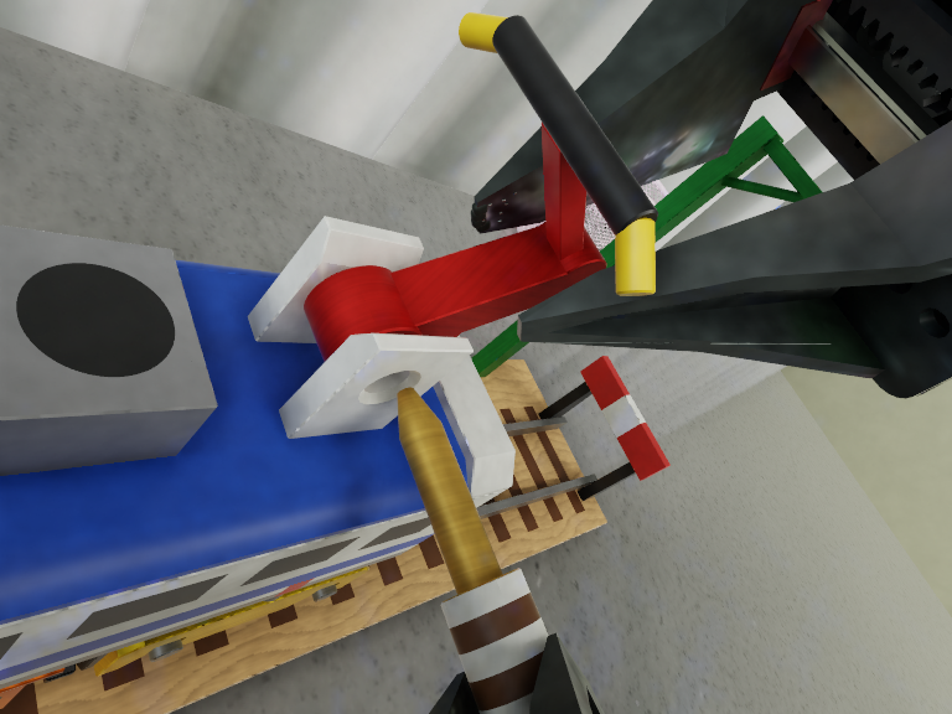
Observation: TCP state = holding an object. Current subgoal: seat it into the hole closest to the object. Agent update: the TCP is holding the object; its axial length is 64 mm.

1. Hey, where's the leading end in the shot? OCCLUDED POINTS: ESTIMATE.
[405, 391]

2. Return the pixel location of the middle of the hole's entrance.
[390, 386]

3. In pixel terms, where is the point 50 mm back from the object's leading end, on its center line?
[516, 678]

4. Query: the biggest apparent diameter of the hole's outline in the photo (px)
58 px

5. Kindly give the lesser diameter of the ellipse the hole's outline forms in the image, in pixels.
20 px

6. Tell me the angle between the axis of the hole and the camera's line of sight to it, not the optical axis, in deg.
70°

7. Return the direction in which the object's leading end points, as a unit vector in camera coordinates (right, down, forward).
[-0.38, -0.86, 0.34]

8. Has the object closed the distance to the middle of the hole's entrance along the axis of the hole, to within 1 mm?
Yes

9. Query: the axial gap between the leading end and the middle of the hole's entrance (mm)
0.4 mm

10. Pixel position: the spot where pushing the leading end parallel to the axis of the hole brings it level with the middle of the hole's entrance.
[404, 389]

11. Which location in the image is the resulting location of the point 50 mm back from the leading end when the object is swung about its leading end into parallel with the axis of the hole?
[520, 677]

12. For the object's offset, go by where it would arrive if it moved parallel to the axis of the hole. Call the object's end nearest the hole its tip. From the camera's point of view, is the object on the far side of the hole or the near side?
The far side

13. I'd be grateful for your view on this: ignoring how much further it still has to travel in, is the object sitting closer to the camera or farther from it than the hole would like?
farther

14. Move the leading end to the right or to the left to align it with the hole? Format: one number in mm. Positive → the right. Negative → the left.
-2.2

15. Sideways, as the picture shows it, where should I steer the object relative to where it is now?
Further left
